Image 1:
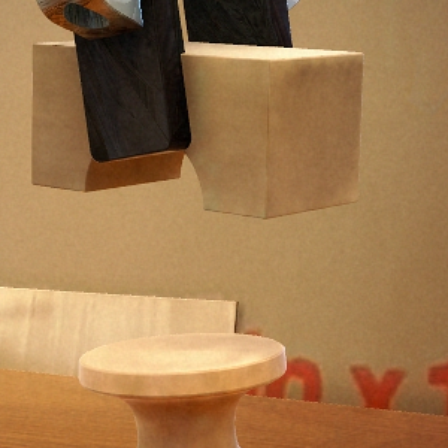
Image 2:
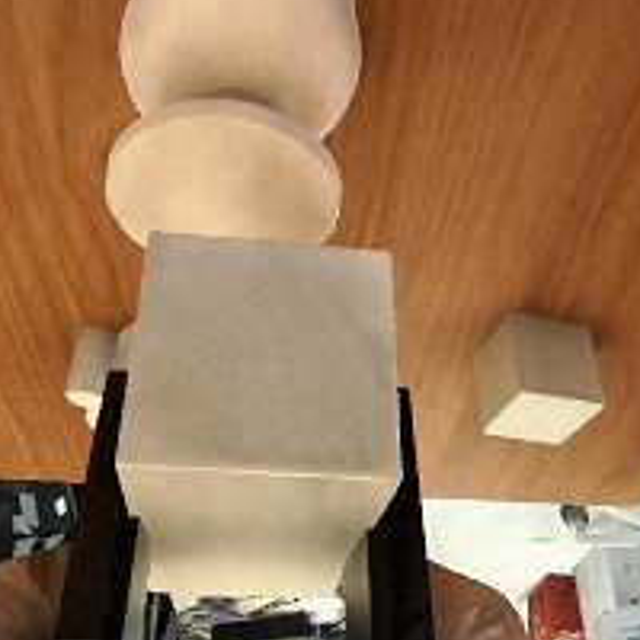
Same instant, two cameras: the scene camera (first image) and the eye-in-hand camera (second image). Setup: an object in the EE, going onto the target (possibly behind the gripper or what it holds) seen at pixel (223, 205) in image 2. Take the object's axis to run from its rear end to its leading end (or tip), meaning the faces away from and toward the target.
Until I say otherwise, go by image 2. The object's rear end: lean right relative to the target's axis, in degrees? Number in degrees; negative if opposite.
+1

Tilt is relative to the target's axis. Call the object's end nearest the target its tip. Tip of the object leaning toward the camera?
Yes

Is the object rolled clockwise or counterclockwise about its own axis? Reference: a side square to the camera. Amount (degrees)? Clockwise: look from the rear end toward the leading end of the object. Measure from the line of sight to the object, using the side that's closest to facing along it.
clockwise, 1°

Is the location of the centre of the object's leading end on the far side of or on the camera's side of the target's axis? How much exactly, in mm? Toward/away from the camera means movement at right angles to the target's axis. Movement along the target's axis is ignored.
camera's side, 2.1 mm
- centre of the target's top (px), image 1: (181, 351)
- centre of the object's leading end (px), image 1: (190, 193)
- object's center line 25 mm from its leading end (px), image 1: (192, 67)
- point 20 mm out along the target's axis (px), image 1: (174, 250)
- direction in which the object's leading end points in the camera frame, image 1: [-0.01, 0.98, 0.18]
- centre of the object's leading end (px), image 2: (258, 352)
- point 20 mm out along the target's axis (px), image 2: (211, 299)
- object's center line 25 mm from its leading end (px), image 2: (247, 520)
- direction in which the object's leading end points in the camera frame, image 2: [0.02, -0.84, 0.55]
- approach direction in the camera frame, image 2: [0.02, -0.78, 0.62]
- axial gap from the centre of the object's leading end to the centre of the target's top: 30.3 mm
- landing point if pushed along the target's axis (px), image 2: (270, 202)
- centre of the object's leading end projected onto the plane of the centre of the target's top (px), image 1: (199, 343)

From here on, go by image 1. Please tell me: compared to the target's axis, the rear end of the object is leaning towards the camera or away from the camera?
towards
